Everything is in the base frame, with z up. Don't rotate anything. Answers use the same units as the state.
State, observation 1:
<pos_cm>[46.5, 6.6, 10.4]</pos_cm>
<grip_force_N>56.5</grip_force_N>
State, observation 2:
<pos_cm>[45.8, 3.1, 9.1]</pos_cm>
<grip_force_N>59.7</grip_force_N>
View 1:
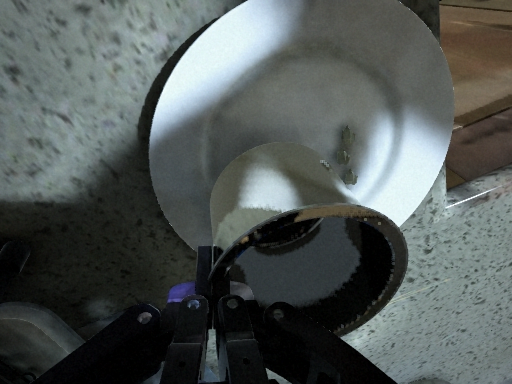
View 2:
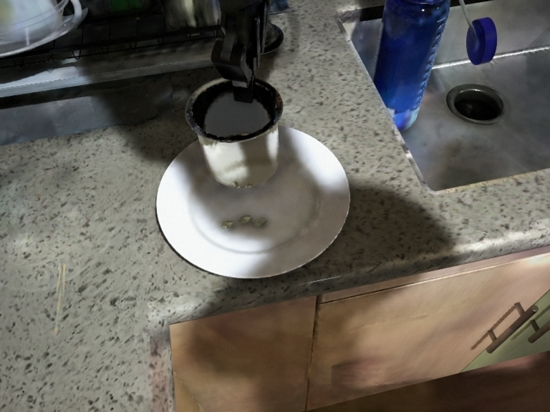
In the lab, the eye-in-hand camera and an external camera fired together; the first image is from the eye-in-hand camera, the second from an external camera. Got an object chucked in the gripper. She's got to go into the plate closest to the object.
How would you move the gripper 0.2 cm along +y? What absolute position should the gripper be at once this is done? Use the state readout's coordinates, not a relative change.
[45.8, 3.3, 9.1]

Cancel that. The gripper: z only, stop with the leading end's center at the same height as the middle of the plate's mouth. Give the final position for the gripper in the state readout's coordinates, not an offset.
[45.8, 3.1, 7.4]

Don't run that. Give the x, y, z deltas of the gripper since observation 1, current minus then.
[-0.7, -3.5, -1.3]
